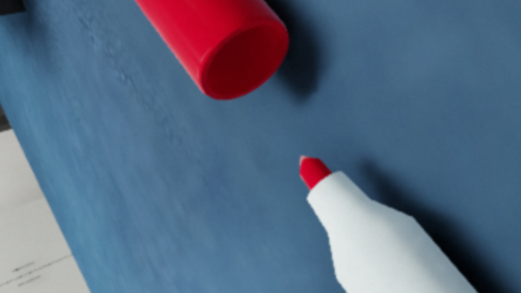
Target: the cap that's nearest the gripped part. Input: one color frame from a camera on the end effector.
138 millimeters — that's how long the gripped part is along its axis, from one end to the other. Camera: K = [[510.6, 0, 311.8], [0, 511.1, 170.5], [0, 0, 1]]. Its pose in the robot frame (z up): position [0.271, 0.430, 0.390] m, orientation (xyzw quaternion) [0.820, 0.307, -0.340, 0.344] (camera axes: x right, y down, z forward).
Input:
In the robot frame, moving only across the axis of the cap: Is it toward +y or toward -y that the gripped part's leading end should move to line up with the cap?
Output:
+y
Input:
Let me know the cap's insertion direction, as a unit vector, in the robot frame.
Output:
[-1.00, 0.00, 0.00]
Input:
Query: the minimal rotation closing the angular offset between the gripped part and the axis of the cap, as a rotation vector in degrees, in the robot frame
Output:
[0, 0, 0]
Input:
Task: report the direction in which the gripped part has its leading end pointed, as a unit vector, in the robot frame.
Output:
[-1.00, -0.01, 0.01]
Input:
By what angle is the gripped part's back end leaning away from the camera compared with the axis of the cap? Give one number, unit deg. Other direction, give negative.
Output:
-0.2
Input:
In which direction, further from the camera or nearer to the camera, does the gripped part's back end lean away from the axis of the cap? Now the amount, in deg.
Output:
0.2° nearer
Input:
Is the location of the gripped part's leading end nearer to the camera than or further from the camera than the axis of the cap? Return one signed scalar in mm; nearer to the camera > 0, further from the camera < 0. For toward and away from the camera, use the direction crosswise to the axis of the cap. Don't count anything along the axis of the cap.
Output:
-4
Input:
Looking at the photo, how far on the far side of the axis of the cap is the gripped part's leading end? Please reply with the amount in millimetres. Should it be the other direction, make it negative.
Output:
4
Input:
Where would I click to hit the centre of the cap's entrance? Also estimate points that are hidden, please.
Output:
(246, 62)
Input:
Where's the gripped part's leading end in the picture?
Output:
(300, 155)
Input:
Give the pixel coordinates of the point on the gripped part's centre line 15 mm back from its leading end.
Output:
(360, 229)
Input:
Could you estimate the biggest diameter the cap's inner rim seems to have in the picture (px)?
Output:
90
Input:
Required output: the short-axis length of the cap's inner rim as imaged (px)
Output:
52
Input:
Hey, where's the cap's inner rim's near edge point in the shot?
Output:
(229, 39)
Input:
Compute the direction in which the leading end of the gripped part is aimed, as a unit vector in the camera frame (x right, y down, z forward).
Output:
[-0.59, -0.73, 0.35]
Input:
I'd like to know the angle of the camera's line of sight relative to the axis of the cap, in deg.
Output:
55.9
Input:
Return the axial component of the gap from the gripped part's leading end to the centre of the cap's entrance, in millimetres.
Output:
17
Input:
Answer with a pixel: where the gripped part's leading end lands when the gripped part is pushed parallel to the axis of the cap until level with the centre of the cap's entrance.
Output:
(243, 83)
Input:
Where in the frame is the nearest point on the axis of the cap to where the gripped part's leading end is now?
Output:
(306, 137)
